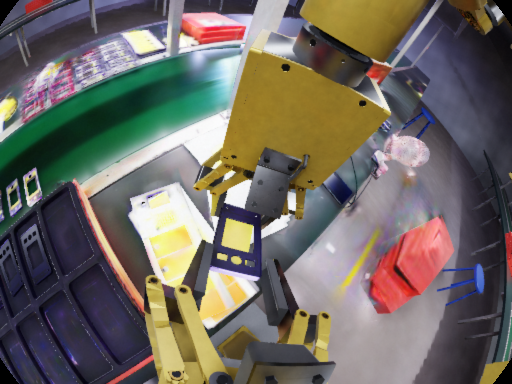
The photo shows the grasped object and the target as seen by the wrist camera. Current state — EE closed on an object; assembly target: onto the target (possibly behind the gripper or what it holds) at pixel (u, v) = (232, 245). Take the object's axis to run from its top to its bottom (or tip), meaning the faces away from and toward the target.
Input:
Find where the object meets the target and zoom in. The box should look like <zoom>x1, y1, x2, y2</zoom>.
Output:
<zoom>170, 180, 330, 340</zoom>
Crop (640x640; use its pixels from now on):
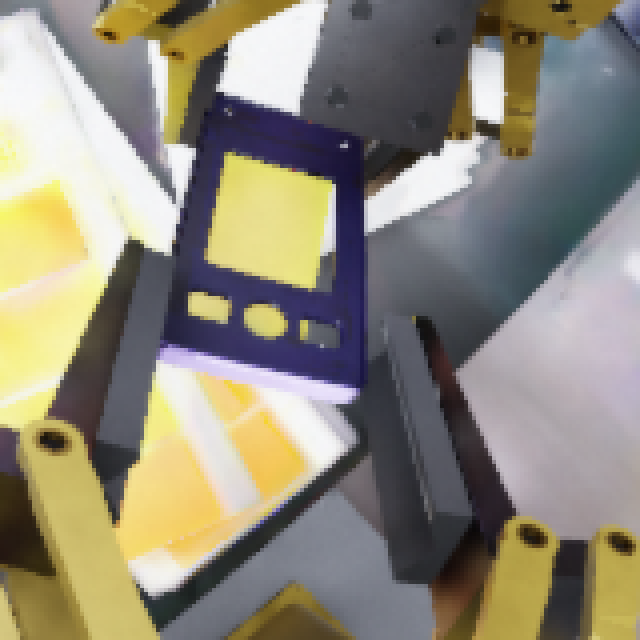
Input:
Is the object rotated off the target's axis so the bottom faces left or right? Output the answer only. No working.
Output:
Left
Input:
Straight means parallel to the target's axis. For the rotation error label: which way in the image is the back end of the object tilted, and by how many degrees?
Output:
Right, 6°
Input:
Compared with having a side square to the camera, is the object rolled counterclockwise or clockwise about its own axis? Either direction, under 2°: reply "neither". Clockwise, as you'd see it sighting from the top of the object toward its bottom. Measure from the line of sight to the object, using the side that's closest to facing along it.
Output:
Counterclockwise
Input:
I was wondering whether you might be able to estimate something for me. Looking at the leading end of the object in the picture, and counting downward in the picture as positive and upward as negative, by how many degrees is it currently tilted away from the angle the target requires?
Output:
+29°
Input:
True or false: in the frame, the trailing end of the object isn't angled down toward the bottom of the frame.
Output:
True
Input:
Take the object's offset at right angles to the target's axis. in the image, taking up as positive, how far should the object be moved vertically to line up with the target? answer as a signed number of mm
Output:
+3 mm
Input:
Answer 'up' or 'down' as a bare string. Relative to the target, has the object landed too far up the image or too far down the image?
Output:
down
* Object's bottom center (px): (270, 235)
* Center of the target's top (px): (250, 260)
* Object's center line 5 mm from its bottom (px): (275, 223)
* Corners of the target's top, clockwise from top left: (210, 132), (337, 166), (296, 393), (155, 361)
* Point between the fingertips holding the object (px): (270, 313)
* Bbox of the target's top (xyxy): [155, 132, 337, 393]
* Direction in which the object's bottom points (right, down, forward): [-0.34, 0.80, 0.50]
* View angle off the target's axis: 16°
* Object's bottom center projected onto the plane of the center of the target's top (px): (246, 267)
